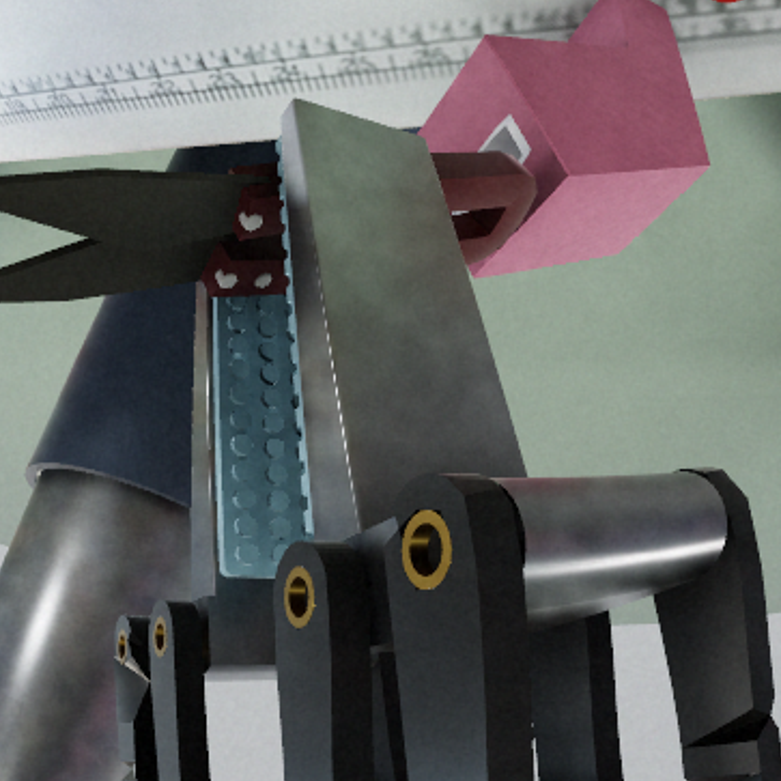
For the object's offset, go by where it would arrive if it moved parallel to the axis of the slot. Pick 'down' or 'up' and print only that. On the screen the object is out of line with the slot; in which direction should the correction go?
up
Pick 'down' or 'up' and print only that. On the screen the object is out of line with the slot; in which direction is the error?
down
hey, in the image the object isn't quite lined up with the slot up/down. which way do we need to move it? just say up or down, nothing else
up
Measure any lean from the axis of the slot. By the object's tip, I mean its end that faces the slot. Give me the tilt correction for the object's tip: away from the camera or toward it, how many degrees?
Toward the camera, 7.8°
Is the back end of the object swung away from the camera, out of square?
No
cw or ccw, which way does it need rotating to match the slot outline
cw
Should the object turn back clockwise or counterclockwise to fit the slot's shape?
clockwise
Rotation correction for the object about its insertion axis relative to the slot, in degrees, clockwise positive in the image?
+13.4
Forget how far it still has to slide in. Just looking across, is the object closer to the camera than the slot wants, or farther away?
closer
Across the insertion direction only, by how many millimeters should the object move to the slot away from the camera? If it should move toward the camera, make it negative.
+12.8 mm
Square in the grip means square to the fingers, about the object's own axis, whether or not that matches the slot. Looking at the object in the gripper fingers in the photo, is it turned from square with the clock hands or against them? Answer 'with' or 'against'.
against
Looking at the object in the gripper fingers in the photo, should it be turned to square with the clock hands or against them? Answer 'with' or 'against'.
with
